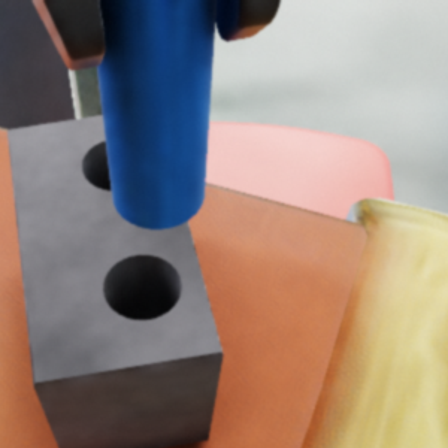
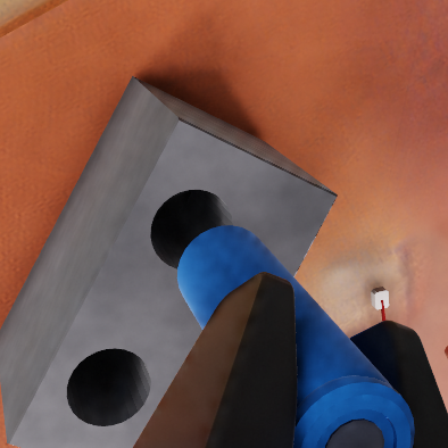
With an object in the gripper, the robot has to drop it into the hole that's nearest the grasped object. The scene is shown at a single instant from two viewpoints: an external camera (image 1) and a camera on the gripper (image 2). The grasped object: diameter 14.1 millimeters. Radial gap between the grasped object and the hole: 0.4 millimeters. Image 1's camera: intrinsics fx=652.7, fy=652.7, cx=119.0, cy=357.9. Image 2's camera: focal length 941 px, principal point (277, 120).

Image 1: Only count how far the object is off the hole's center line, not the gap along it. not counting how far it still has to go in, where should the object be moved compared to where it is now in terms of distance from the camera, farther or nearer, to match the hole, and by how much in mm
farther, 1.1 mm
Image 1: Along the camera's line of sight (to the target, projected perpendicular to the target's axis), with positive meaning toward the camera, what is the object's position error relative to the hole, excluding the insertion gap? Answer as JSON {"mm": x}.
{"mm": 1.1}
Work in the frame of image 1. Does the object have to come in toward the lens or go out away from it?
out
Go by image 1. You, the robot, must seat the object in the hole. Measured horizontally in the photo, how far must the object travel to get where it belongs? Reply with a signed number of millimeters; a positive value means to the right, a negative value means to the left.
-3.2 mm
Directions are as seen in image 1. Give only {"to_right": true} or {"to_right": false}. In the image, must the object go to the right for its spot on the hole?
{"to_right": false}
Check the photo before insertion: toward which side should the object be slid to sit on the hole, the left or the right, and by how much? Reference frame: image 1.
The left, 3.2 mm
